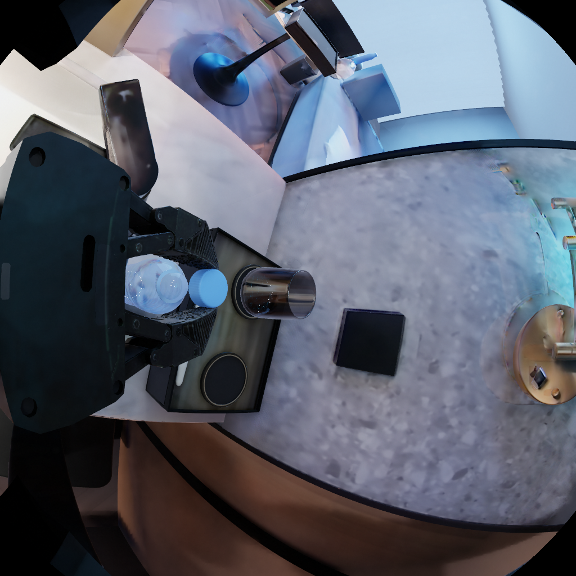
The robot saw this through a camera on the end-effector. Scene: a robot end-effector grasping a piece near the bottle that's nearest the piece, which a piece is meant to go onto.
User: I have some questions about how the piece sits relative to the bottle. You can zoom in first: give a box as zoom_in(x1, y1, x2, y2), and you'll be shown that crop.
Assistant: zoom_in(150, 240, 250, 340)
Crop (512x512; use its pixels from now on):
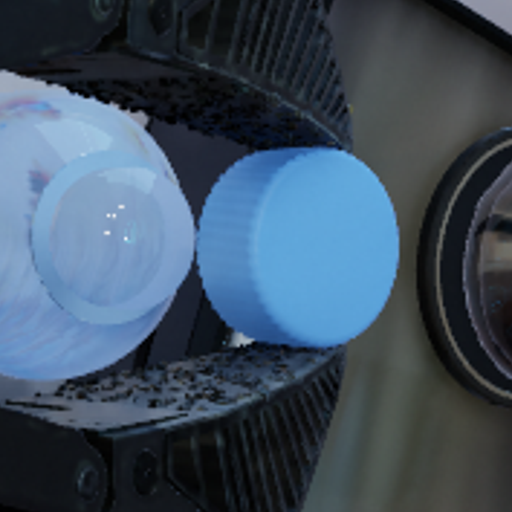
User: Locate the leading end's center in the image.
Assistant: (273, 246)
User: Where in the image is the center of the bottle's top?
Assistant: (134, 238)
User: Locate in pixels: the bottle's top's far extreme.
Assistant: (195, 241)
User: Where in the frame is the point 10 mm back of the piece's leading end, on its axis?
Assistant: (314, 247)
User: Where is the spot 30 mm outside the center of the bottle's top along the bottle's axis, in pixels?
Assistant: (215, 242)
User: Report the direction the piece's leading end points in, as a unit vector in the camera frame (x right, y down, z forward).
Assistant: [-0.84, -0.01, 0.54]
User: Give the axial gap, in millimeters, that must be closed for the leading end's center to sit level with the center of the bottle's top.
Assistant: 37 mm
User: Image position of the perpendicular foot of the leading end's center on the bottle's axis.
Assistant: (236, 243)
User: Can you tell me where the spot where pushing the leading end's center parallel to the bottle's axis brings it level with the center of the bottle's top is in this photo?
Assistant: (168, 241)
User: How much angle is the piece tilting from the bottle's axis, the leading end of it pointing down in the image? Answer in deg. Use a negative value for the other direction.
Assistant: 1
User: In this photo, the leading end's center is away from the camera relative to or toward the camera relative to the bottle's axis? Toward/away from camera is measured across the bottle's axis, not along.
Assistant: away
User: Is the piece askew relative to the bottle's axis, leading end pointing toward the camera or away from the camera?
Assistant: toward
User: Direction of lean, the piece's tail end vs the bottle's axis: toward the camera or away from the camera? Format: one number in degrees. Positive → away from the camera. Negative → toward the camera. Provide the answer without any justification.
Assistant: 6
